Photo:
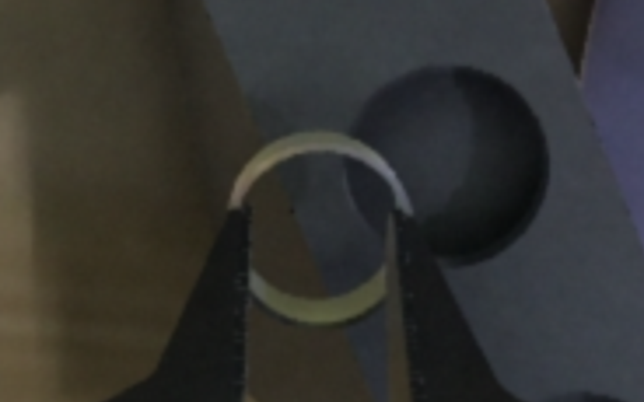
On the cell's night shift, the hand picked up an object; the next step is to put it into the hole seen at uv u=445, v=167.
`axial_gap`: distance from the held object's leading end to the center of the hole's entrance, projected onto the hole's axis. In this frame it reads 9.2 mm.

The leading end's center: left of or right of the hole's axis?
Left
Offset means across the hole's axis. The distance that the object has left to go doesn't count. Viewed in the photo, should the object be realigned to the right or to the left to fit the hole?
Right
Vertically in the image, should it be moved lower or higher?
Higher
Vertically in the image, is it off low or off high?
Low
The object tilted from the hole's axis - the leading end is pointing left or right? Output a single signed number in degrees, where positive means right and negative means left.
-5
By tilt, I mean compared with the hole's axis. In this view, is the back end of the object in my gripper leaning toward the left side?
No
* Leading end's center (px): (317, 219)
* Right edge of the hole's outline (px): (549, 168)
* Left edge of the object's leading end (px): (227, 220)
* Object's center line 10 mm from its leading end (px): (320, 235)
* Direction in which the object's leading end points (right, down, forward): [-0.04, -0.14, 0.99]
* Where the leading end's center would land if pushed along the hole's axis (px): (320, 205)
